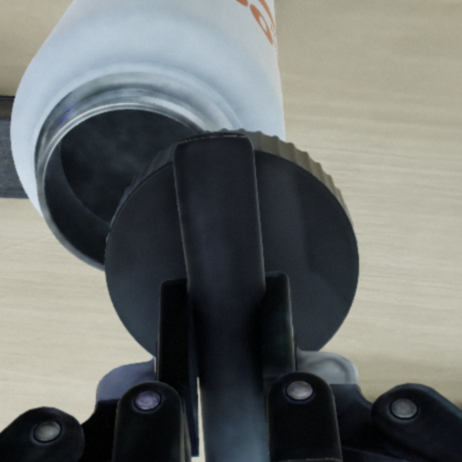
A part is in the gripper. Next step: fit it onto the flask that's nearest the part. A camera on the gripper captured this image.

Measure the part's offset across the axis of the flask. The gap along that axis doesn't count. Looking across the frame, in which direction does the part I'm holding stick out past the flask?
To the right.

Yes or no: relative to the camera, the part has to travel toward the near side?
Yes

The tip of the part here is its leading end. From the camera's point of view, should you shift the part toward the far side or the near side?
The near side

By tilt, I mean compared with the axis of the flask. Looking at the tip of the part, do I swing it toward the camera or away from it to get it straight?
Toward

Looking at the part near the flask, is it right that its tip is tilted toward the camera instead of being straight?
No
